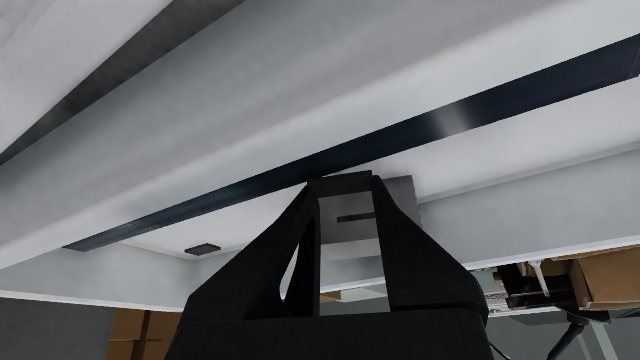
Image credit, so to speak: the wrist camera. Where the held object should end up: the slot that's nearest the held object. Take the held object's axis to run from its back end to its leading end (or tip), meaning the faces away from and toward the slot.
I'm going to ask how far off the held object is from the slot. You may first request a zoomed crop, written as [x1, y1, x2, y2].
[320, 140, 450, 270]
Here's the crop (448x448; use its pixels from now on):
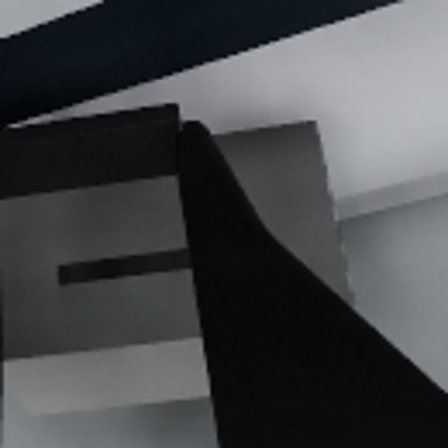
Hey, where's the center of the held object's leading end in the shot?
[85, 179]
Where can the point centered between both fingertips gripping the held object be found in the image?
[83, 170]
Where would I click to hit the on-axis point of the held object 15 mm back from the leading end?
[65, 128]
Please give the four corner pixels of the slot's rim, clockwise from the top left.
[56, 265], [238, 241], [241, 262], [58, 285]
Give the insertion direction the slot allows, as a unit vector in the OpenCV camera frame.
[0.21, 0.46, 0.86]
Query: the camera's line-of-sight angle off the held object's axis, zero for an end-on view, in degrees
27.0 deg
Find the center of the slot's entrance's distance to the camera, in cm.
17.8 cm
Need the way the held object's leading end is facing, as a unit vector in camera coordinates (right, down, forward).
[0.23, 0.46, 0.86]
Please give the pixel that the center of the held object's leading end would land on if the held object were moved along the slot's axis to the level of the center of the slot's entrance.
[114, 264]
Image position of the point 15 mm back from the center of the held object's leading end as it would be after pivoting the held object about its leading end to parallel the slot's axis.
[67, 127]
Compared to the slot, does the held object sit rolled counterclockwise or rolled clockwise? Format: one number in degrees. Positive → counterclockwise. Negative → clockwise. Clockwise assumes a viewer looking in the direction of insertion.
-0.7
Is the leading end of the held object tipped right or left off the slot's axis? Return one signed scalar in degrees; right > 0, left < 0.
1.2
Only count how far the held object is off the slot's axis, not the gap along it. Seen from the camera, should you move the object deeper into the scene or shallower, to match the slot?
Shallower
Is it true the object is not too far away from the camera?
No
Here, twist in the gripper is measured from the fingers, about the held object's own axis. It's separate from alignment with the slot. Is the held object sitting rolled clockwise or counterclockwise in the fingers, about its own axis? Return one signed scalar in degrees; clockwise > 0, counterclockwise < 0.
-0.8
